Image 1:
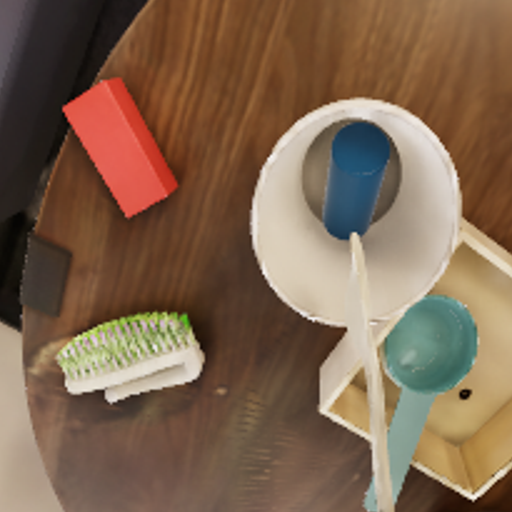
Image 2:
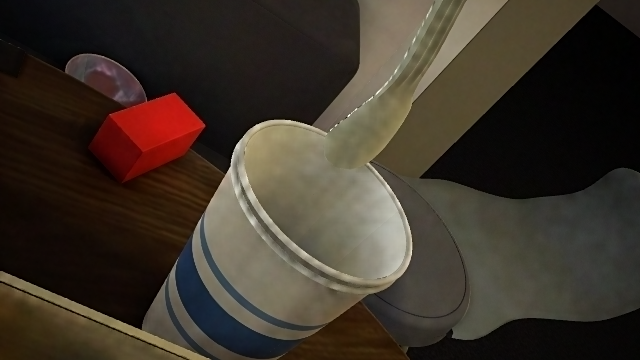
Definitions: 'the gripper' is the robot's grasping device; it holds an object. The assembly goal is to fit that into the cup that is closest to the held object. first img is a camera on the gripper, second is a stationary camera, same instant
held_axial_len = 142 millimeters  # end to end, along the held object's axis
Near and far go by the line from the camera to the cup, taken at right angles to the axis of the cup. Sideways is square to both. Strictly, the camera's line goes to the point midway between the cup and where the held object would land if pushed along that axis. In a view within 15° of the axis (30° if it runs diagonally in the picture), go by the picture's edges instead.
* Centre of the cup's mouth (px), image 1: [353, 227]
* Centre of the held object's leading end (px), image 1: [356, 250]
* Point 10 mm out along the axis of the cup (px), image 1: [353, 233]
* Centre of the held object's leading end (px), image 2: [352, 167]
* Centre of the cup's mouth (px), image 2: [330, 196]
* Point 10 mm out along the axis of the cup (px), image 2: [344, 181]
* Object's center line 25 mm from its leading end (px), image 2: [374, 131]
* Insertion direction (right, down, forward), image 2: [-0.57, 0.63, 0.53]
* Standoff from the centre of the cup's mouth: 19.5 mm
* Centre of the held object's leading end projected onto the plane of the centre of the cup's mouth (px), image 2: [324, 197]
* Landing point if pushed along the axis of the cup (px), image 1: [354, 236]
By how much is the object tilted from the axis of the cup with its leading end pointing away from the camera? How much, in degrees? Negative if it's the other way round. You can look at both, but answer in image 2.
22
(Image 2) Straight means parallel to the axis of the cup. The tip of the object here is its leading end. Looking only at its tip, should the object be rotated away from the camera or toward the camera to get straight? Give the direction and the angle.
Toward the camera, 22°
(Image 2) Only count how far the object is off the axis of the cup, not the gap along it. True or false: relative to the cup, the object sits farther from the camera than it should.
False
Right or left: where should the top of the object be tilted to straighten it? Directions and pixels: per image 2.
right
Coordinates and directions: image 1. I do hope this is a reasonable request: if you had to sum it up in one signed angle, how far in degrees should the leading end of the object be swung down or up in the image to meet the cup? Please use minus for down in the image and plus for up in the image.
-22°
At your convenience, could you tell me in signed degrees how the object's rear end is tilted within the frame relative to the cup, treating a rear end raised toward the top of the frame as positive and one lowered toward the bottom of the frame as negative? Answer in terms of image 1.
-22°
